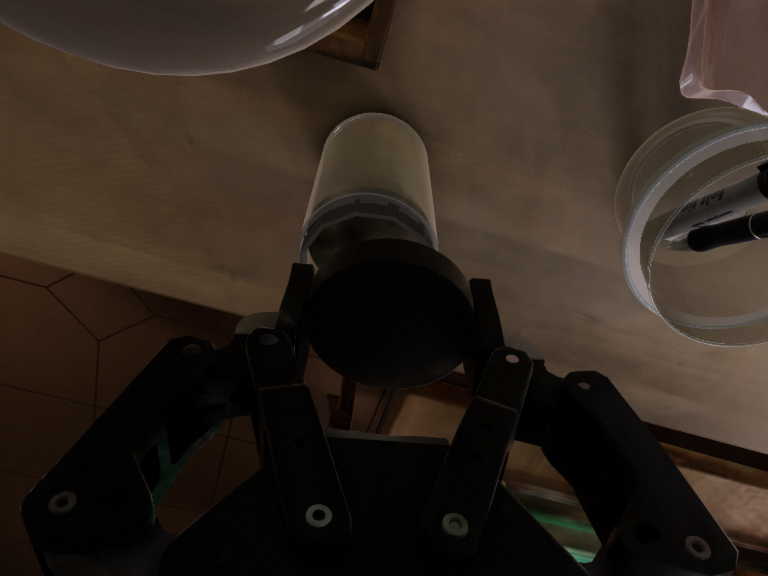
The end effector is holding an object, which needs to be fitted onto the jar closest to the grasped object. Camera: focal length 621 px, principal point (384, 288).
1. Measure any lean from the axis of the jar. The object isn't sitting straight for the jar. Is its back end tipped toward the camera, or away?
Away
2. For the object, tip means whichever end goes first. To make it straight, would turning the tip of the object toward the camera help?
No
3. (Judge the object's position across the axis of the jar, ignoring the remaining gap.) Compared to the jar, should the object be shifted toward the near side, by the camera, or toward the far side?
Toward the near side, 4 mm.
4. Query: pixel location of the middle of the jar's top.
(366, 274)
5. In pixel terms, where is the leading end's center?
(390, 305)
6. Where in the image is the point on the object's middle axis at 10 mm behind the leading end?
(390, 325)
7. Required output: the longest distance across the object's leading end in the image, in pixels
163
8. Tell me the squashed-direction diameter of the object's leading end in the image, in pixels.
126
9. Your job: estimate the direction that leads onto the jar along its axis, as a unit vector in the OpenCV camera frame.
[0.03, -0.56, 0.83]
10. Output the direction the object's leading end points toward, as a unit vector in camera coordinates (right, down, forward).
[0.03, -0.59, 0.80]
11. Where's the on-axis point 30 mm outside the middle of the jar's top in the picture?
(361, 329)
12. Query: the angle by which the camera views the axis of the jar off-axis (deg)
33
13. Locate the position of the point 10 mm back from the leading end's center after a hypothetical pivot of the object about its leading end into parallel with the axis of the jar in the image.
(390, 324)
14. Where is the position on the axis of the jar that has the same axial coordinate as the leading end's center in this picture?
(364, 293)
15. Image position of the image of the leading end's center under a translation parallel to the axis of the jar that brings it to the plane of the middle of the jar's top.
(391, 285)
